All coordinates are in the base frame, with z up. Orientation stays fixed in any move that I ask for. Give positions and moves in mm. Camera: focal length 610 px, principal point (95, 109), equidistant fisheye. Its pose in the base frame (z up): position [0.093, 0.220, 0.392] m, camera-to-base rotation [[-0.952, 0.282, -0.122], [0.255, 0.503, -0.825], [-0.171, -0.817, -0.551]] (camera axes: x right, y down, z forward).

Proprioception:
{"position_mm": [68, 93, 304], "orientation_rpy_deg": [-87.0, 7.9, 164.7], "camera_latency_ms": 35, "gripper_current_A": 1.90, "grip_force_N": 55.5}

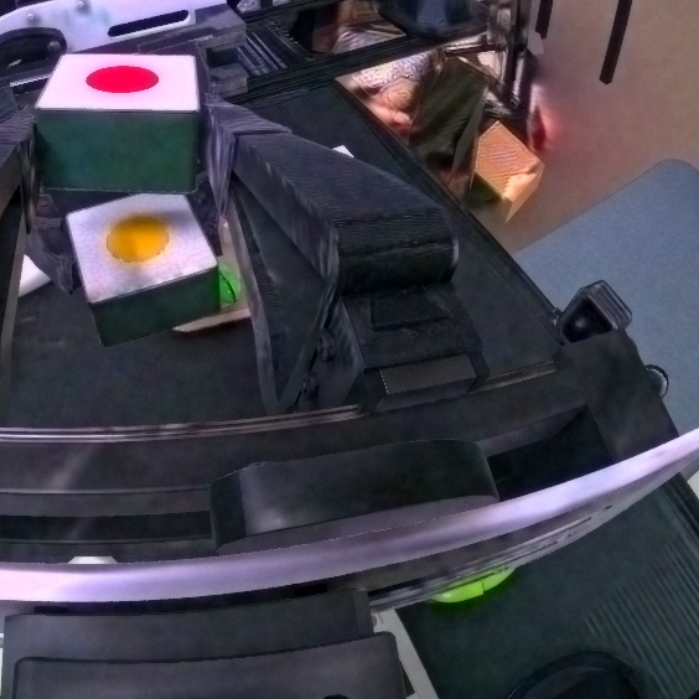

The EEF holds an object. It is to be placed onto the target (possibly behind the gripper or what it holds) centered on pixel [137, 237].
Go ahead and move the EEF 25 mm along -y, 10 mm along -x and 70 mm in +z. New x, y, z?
[58, 68, 374]

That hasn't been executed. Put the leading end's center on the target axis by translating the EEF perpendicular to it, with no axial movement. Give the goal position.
[69, 97, 304]
